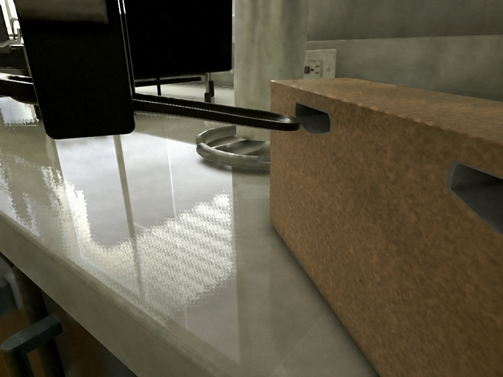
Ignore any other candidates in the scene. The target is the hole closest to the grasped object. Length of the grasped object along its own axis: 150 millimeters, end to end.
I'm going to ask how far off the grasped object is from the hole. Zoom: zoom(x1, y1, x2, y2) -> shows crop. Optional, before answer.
zoom(110, 0, 400, 290)
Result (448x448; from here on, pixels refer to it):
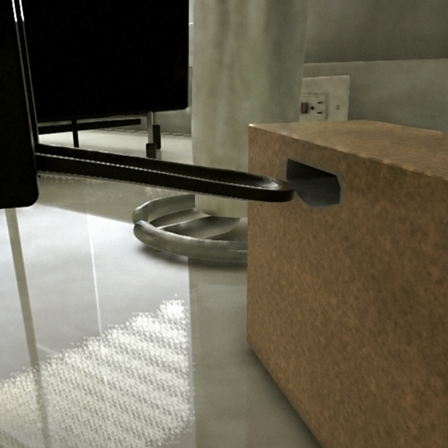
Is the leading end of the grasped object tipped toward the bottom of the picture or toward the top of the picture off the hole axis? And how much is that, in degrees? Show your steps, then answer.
Leading end at (289, 189)
30 mm back along its center line: (157, 178)
If it were straight, that would be at (156, 198)
The difference has a component of 19.8 px toward the top of the picture
At about 4.89 px/mm, that's 19.8 / 4.89 = 4.0 mm
Its rear end leans asin(4.0 / 30) = 8° that way, so its leading end points toward the bottom of the picture
Answer: 8° down
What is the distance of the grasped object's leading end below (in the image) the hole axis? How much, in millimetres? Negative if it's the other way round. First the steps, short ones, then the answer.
Leading end at (289, 189), hole at (310, 186)
Gap along the axis ≈ 5.5 mm
Pushed straight in, it lands at (312, 187)
Its miss has a component of 1.5 px toward the bottom of the picture
Scale that way ≈ 4.47 px/mm
Offset = 1.5 / 4.47 = 0.3 mm
Answer: +0.3
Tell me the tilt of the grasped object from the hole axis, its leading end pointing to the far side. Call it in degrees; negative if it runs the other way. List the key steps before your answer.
If it were straight, the grasped object would be seen about 67° from end-on
It's seen about 66° from end-on
Its rear end leans 67 - 66 = 1° to the near side, so its leading end points to the far side
Answer: +1
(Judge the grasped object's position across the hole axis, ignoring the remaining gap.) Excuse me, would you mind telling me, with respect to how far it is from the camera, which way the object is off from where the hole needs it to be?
Too near the camera
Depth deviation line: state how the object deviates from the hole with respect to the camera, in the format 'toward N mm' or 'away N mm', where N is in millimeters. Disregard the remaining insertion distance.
toward 1.0 mm
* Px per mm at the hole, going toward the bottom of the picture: 4.5
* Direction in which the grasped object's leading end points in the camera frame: [0.95, 0.01, 0.30]
